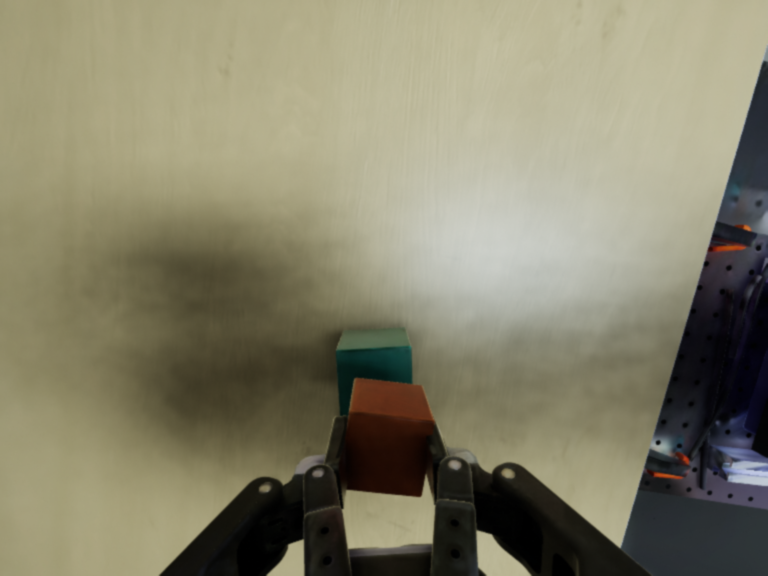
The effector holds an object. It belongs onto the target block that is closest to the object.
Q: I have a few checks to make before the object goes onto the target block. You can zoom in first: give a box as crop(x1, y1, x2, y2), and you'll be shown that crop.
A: crop(300, 320, 460, 480)
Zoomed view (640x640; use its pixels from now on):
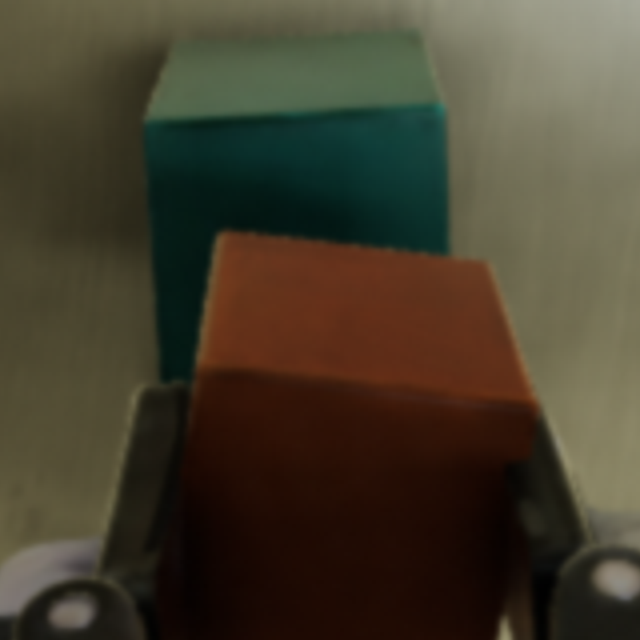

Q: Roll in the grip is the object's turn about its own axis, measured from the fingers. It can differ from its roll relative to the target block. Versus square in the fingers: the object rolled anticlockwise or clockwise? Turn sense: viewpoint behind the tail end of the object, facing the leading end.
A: clockwise

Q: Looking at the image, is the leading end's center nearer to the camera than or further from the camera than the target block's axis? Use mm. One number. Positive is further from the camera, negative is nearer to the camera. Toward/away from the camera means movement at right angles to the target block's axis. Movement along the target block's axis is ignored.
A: 3

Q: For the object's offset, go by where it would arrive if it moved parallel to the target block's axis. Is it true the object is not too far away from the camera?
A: No

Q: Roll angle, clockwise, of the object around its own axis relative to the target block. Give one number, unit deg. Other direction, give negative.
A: 11

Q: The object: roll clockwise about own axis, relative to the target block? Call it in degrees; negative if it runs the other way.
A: 11

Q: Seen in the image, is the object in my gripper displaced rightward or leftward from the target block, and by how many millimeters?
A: Rightward, 5 mm

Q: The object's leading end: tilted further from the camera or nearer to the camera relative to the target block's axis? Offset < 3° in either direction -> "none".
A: none

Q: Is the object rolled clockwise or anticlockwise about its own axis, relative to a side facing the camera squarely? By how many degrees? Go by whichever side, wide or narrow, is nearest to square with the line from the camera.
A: clockwise, 11°

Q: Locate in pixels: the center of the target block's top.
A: (301, 255)

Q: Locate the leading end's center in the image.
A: (336, 371)

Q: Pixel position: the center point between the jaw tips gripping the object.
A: (338, 439)

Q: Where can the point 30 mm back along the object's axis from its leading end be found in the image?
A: (343, 495)

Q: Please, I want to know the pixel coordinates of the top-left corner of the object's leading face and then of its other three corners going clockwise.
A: (217, 224), (492, 258), (452, 513), (182, 482)

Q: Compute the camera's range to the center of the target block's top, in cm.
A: 23.0 cm

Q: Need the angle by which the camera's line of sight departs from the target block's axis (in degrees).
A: 24°

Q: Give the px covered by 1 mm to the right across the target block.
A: 6.0

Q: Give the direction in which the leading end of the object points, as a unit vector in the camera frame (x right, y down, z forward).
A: [-0.03, -0.12, 0.99]

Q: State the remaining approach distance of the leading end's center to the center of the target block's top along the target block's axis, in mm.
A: 33 mm

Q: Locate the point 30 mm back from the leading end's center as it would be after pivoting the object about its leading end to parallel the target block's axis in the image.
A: (342, 498)

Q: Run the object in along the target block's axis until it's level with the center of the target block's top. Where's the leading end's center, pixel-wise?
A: (331, 271)
